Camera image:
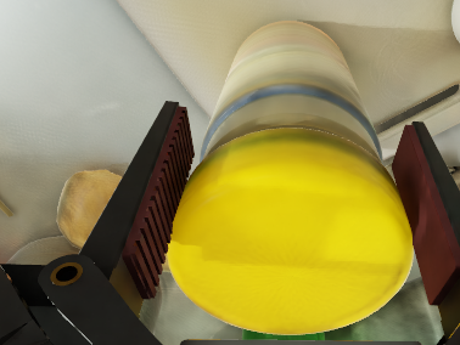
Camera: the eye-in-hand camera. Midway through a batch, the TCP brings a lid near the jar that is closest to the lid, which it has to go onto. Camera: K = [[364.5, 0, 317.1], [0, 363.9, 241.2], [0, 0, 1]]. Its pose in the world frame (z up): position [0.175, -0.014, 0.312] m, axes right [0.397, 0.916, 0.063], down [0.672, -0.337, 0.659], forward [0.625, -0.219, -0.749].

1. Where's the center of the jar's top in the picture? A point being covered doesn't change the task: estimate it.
[293, 211]
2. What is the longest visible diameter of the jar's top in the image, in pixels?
197 px
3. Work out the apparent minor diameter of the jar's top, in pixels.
160 px
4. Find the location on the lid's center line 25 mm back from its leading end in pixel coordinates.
[293, 270]
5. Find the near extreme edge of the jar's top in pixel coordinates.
[291, 116]
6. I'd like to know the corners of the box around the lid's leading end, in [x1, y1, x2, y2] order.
[181, 127, 401, 291]
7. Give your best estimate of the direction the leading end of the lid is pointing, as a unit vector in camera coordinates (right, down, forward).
[-0.05, -0.71, 0.70]
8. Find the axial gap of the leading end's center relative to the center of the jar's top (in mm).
9.0 mm
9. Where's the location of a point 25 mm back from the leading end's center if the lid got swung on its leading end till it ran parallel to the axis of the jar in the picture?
[294, 267]
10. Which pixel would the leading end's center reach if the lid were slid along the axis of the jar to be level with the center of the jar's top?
[292, 213]
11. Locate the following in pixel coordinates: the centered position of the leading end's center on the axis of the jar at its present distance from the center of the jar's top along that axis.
[294, 223]
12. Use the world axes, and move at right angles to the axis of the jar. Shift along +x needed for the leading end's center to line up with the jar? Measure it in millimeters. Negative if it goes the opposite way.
-0.9
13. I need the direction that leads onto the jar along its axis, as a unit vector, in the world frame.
[0.00, 0.00, -1.00]
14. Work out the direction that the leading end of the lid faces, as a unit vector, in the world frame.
[-0.06, 0.04, -1.00]
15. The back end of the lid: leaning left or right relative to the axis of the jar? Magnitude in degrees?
Left, 1 degree
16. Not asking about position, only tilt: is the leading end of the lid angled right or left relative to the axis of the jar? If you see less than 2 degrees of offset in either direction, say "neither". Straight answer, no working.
neither
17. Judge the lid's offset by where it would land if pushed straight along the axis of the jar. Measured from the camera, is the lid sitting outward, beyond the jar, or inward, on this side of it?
Outward
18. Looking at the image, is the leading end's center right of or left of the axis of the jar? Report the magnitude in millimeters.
Left, 0.5 mm
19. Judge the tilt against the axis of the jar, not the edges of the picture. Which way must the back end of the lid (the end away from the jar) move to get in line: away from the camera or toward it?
Toward it
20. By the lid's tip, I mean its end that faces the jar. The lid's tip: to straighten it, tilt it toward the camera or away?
Away, by 4°.
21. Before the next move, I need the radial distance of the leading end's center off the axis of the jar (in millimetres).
1.3 mm
